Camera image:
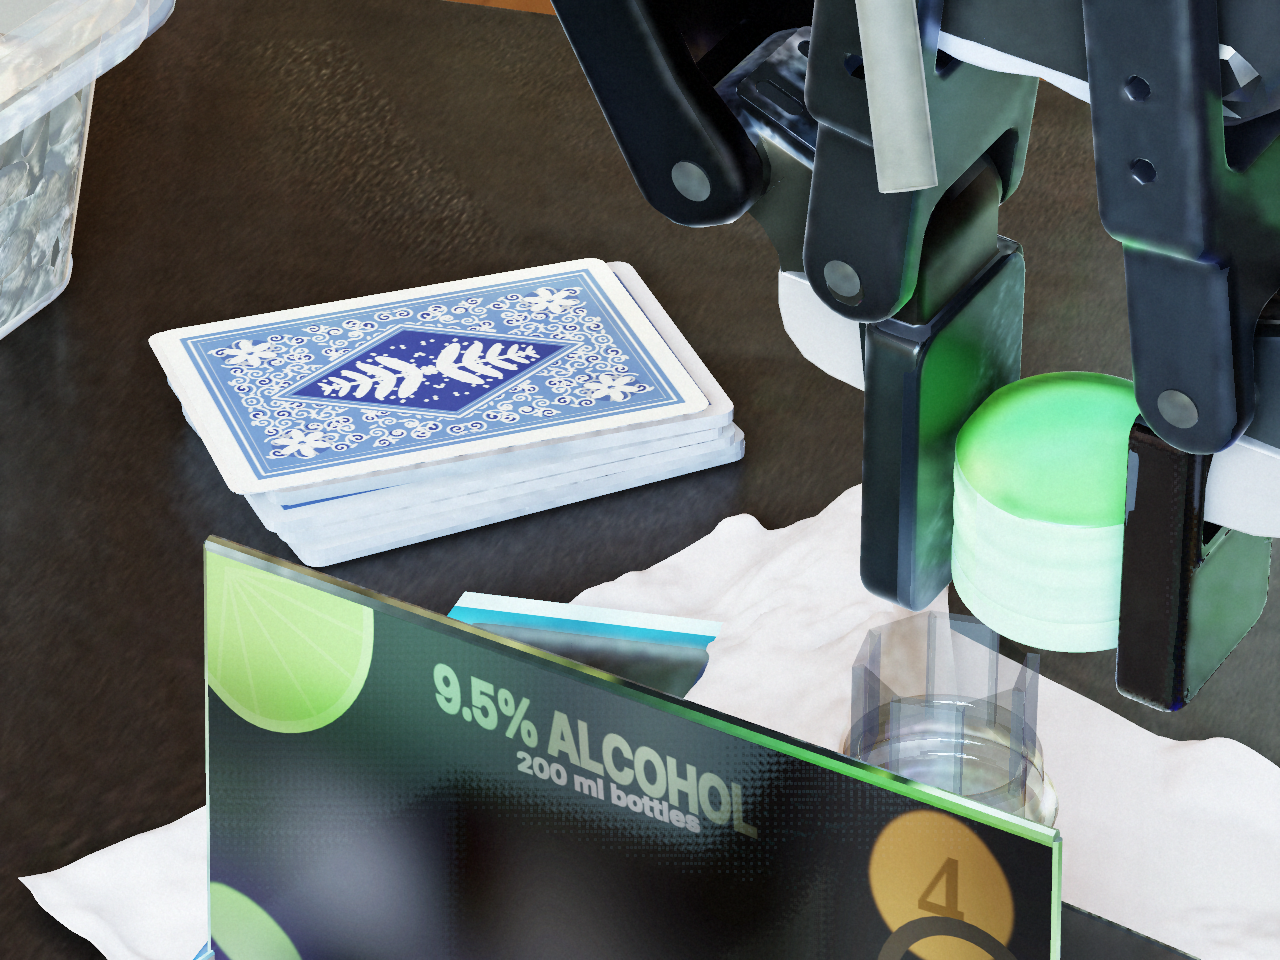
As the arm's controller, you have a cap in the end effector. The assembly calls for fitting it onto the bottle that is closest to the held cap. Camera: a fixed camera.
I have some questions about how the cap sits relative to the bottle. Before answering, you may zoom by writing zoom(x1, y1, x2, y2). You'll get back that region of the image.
zoom(500, 180, 1280, 960)
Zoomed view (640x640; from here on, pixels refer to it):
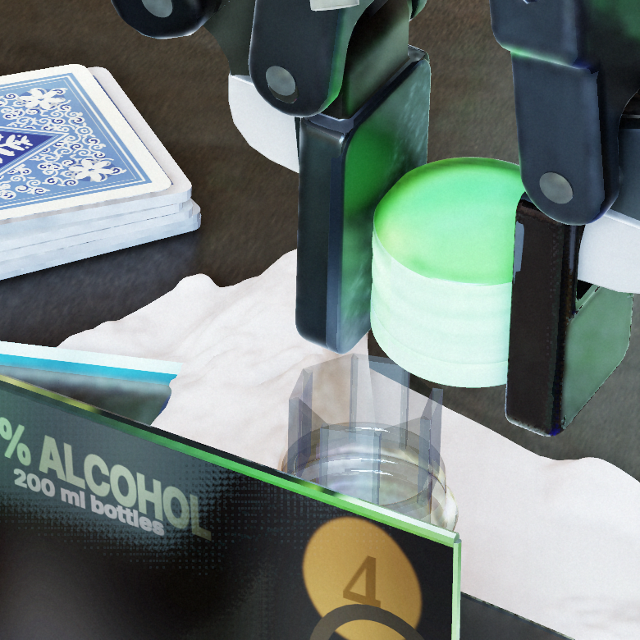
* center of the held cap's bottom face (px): (469, 321)
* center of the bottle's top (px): (366, 394)
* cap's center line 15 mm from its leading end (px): (472, 234)
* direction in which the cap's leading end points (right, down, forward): [0.03, 0.76, 0.65]
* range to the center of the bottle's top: 51.0 cm
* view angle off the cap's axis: 48°
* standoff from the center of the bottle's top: 14 mm
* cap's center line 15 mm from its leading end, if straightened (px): (474, 221)
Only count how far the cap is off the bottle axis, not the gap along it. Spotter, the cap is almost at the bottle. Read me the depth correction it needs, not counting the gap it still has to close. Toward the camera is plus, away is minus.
-3 mm
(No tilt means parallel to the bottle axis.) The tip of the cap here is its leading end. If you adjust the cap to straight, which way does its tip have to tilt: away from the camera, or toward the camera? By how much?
Toward the camera, 10 degrees
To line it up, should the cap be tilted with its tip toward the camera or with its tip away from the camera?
Tilt it 10° with its tip toward the camera.
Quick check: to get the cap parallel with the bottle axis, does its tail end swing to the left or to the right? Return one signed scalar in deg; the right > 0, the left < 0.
1
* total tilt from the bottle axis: 10°
